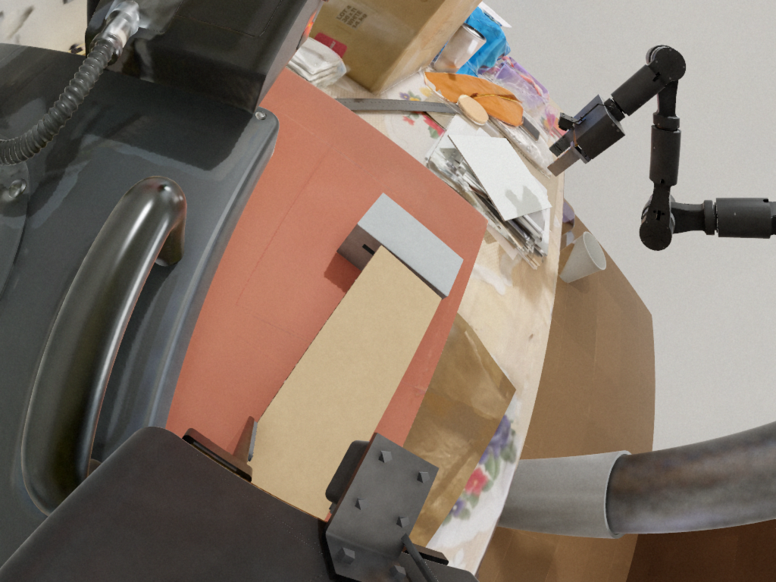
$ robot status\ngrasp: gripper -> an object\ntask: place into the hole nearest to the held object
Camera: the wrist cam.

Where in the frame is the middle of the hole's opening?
(393, 269)

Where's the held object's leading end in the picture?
(411, 273)

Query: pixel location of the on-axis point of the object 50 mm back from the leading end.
(381, 323)

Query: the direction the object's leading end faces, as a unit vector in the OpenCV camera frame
[0.44, -0.70, 0.56]

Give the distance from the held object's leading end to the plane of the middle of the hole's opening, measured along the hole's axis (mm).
10.9 mm

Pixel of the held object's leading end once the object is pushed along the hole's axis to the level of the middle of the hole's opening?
(416, 263)

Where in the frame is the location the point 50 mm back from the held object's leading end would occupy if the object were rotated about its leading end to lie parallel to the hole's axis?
(382, 323)

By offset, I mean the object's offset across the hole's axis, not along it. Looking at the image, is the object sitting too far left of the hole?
No

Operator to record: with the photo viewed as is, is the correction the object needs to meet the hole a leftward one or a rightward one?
Leftward

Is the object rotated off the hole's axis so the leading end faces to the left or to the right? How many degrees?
right, 1°

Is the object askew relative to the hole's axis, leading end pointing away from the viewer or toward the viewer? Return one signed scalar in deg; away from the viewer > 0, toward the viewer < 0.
-1

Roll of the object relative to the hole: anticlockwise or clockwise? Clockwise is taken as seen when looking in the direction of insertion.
clockwise

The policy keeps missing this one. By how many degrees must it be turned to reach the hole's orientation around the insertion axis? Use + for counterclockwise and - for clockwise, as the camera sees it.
3°

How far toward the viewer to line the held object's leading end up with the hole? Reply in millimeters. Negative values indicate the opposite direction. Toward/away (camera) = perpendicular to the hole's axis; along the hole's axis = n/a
-20.8

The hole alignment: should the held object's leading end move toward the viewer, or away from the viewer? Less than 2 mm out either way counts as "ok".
away

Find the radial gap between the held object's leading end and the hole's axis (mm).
24.6 mm
